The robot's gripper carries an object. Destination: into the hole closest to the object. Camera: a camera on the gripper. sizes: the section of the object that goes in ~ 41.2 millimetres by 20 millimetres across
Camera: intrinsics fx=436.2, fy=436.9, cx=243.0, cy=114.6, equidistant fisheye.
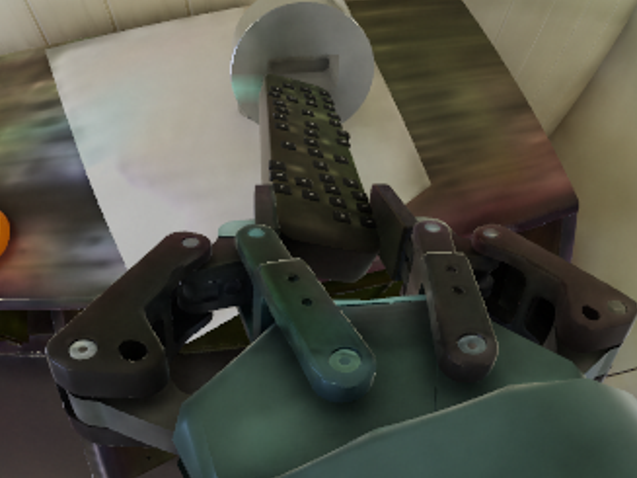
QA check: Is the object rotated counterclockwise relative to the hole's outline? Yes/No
No
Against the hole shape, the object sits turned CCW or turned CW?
CW
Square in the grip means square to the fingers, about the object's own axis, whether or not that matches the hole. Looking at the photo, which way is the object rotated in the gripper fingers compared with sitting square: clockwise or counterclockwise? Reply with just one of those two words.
clockwise
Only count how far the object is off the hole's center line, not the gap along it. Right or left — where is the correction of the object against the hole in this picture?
Right
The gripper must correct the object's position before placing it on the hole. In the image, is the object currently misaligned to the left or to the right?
To the left
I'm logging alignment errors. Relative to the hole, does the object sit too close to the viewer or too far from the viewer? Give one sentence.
It sits too far from the viewer.
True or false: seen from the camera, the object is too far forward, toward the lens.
False
